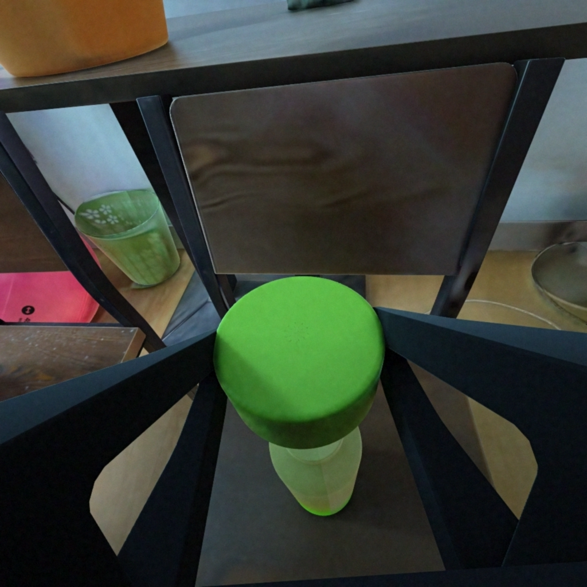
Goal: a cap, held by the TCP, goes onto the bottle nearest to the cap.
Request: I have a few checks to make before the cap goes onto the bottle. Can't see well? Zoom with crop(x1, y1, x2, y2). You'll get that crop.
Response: crop(110, 247, 450, 587)
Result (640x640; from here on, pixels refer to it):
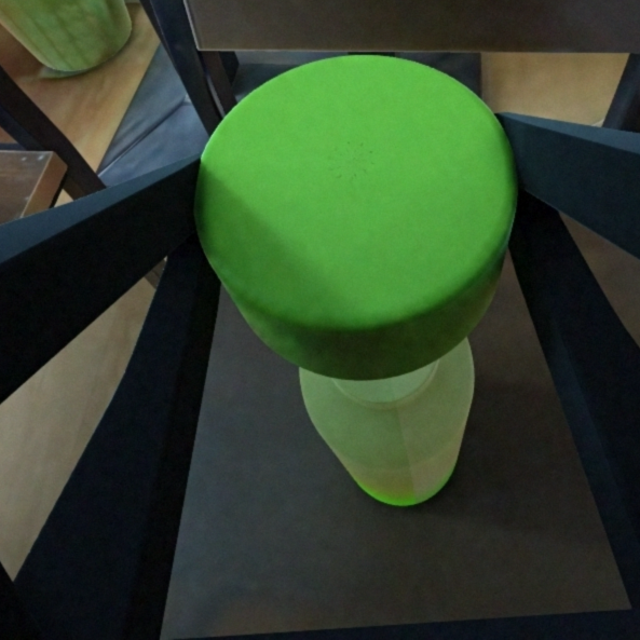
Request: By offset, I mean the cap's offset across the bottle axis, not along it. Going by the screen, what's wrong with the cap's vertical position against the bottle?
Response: It's low
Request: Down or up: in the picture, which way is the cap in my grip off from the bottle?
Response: down
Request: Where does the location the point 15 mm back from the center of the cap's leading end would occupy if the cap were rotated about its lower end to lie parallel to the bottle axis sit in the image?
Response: (354, 191)
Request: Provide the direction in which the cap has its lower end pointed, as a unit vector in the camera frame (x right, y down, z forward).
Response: [0.10, 0.69, 0.72]
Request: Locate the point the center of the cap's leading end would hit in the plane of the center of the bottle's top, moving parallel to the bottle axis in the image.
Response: (390, 379)
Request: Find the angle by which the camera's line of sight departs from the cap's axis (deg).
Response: 29°
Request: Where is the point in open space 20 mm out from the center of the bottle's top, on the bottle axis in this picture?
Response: (375, 315)
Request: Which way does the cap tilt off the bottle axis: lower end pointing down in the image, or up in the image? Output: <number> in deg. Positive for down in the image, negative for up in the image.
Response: +3
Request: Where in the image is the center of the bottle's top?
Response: (379, 334)
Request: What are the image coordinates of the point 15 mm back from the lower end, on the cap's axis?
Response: (354, 187)
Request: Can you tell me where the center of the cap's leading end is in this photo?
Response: (362, 233)
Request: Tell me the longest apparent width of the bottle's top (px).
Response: 129 px
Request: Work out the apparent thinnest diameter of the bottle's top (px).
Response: 120 px
